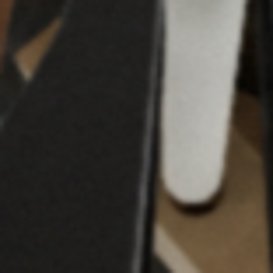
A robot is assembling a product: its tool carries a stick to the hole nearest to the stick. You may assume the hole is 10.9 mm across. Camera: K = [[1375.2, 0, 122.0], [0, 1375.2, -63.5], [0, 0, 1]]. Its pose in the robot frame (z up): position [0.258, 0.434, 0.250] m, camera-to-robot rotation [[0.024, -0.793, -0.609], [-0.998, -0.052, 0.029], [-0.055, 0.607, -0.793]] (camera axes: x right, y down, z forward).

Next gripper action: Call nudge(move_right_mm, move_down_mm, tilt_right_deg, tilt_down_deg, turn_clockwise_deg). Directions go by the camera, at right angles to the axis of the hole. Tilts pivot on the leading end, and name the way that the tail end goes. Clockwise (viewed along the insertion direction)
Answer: nudge(0.2, -0.1, -4, 2, 0)
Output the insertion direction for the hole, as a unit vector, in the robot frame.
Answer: [-0.86, -0.08, -0.50]
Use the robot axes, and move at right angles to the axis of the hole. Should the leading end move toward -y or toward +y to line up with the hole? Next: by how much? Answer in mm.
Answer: 0 mm
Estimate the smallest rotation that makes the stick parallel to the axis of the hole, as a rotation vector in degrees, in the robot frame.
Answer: [-2, -3, 3]
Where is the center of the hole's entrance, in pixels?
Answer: [195, 186]
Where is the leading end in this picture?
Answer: [192, 175]
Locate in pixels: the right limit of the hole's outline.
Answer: [225, 186]
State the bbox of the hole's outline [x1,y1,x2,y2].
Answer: [165, 157, 225, 216]
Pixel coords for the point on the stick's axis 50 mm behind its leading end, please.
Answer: [198, 84]
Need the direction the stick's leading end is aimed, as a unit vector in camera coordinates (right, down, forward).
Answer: [0.03, 0.42, 0.91]
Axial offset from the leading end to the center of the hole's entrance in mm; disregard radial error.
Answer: Unclear when looking along the axis: probably 0 to 20 mm. A look from the side would help.
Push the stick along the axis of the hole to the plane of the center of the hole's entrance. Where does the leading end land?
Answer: [194, 187]
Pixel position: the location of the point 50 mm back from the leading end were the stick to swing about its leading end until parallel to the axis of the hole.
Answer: [176, 98]
